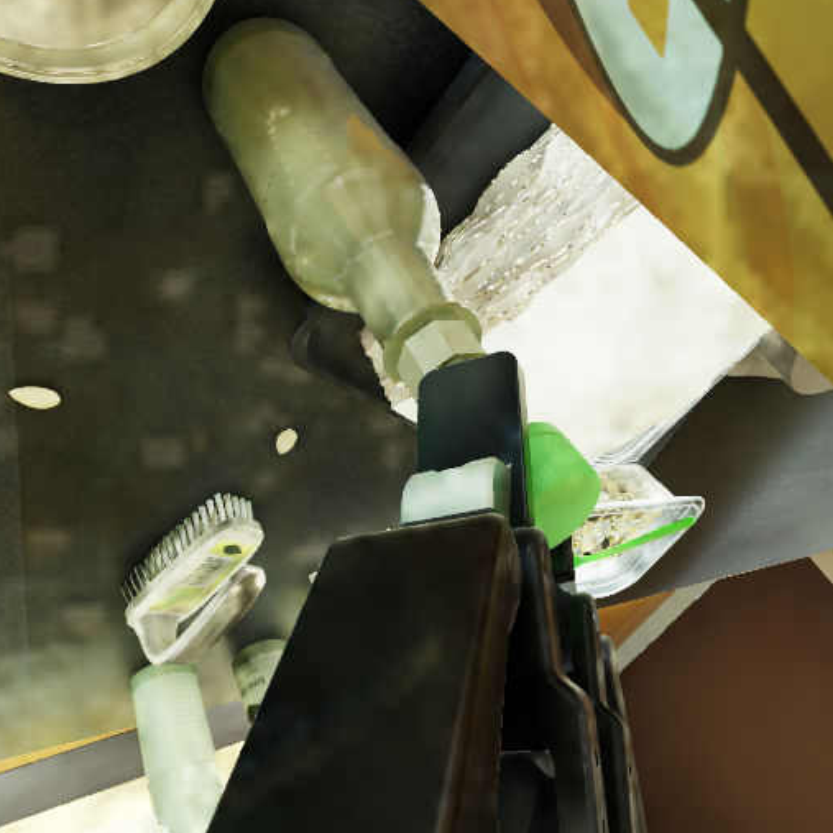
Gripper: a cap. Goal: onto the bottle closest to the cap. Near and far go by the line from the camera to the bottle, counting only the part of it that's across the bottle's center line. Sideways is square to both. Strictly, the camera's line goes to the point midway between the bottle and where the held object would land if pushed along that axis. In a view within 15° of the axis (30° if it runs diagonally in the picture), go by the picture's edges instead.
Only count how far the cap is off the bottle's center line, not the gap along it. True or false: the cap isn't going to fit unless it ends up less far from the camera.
True
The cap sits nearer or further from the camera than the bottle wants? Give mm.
Further, 0.9 mm.
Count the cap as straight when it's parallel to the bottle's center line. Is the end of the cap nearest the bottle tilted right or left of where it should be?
left
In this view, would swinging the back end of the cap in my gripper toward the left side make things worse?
No
